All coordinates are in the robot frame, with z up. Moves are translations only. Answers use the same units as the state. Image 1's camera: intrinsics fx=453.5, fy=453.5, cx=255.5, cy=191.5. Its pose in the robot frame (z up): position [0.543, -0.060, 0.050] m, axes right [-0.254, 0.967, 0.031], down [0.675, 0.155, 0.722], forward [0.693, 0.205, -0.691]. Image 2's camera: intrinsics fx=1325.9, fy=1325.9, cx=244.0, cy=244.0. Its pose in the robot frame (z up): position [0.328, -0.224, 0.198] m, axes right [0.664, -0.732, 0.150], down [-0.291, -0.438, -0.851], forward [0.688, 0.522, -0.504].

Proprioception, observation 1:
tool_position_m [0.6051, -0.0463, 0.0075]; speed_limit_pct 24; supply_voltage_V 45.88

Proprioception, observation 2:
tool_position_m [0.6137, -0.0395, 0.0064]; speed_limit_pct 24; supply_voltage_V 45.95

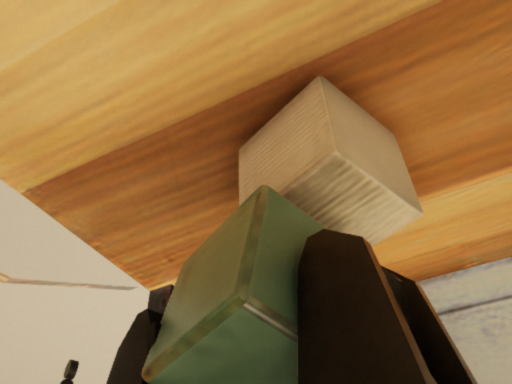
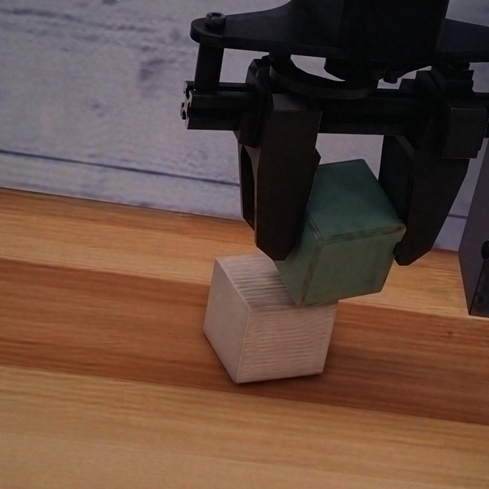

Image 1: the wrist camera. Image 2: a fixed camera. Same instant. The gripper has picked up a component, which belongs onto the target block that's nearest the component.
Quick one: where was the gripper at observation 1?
[0.6051, -0.0463, 0.0075]

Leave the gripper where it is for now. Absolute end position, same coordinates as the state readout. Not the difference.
[0.6137, -0.0395, 0.0064]

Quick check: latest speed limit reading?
24%

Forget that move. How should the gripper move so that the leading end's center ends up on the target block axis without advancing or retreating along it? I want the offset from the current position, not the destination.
[-0.0037, 0.0121, 0.0000]
